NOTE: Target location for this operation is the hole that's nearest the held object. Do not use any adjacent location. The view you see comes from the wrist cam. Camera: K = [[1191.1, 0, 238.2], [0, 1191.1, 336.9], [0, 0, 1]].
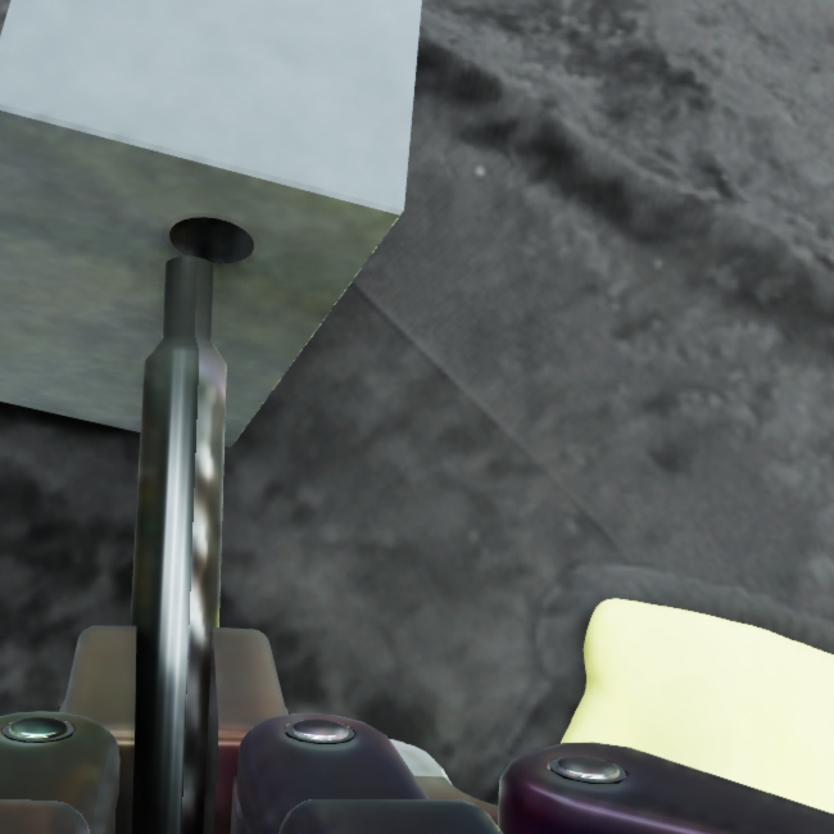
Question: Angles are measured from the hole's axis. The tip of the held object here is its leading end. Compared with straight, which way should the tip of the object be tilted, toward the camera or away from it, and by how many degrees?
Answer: Away from the camera, 7°
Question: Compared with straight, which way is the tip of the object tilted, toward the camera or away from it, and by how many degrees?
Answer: Toward the camera, 7°
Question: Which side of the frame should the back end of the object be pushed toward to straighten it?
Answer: Left
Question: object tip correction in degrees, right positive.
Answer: 7
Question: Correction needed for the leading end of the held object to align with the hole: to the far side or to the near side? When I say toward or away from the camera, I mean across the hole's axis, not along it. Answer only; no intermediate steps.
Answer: Near side
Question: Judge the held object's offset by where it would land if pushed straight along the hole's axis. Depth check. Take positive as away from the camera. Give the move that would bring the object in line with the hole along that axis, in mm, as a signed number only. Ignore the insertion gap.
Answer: -3.1
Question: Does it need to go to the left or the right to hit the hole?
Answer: right
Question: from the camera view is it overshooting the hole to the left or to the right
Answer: to the left
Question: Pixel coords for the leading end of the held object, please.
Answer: [189, 265]
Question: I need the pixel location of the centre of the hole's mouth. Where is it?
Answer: [211, 241]
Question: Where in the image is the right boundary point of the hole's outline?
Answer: [254, 248]
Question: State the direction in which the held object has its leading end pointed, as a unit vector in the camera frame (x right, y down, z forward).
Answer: [0.02, -0.94, 0.33]
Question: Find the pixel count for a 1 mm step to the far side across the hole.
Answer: 4.2
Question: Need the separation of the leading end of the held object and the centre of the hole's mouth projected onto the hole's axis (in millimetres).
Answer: 2.2 mm
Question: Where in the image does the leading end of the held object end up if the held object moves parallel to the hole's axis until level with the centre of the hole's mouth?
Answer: [192, 250]
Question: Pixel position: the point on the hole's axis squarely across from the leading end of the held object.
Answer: [209, 256]
